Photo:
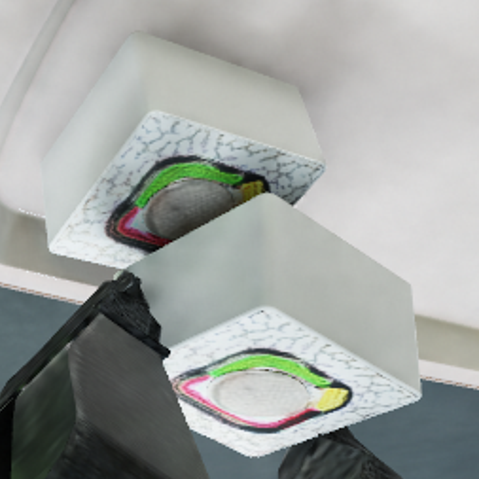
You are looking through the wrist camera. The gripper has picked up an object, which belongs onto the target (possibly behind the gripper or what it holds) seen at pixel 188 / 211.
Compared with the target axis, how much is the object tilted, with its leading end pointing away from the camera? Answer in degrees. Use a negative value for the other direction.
-2
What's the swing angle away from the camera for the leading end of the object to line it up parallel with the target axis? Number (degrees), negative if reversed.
+2
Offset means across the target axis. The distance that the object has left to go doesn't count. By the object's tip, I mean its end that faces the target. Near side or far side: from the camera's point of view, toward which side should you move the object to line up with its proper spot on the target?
Near side
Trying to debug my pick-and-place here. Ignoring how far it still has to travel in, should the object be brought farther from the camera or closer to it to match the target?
Closer
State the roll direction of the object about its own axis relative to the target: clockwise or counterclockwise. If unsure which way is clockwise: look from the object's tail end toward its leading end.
Clockwise
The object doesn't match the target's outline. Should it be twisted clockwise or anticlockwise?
anticlockwise
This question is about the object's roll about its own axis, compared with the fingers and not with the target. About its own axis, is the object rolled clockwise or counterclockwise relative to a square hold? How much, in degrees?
Clockwise, 5°
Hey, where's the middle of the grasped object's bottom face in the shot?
[261, 277]
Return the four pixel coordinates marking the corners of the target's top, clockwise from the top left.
[150, 110], [334, 168], [219, 295], [44, 255]
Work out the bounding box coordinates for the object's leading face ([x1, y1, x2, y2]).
[109, 185, 415, 352]
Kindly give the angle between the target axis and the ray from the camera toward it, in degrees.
51°
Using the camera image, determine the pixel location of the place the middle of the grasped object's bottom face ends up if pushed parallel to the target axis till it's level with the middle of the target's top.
[247, 228]
